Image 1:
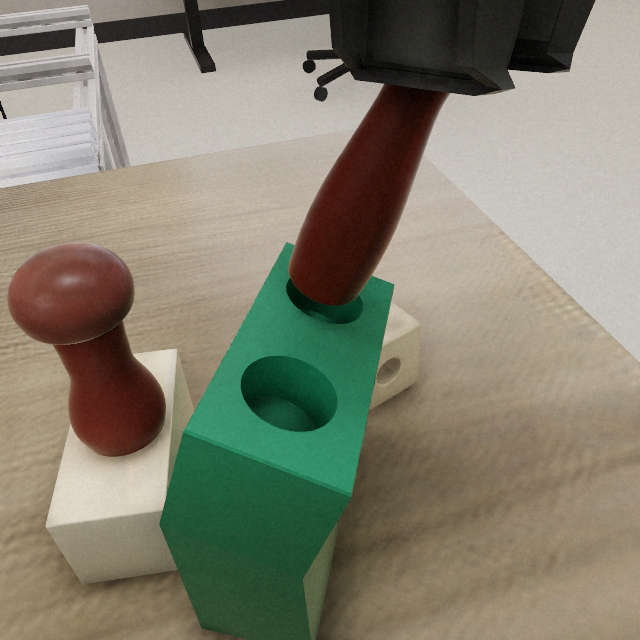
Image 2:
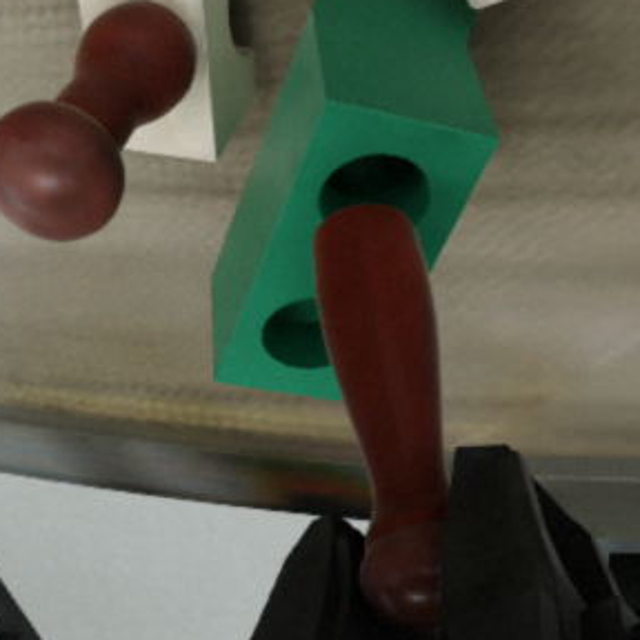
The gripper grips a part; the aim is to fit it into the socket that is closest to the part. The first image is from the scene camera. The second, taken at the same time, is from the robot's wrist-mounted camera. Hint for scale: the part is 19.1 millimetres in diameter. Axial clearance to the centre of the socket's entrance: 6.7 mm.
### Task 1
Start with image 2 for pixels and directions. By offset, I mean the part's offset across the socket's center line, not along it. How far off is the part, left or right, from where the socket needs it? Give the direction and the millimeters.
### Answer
3.2 mm left
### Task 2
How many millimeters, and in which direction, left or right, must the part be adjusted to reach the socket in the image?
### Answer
3.2 mm, right
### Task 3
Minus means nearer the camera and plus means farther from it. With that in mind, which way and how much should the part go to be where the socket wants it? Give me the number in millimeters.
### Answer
-2.0 mm
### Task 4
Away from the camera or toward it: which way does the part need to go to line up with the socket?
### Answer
toward
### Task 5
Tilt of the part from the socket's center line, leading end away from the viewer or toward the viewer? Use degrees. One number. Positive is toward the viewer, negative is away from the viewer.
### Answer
7
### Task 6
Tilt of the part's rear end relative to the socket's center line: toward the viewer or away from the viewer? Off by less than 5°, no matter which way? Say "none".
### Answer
Away
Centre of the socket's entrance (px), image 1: (325, 296)
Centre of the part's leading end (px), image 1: (323, 279)
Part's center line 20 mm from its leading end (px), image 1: (355, 214)
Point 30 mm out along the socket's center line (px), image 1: (367, 191)
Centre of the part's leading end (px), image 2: (363, 236)
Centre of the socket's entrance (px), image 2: (375, 199)
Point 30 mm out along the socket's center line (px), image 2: (399, 321)
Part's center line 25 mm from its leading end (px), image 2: (385, 353)
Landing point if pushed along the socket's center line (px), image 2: (358, 211)
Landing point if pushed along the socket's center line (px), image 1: (315, 300)
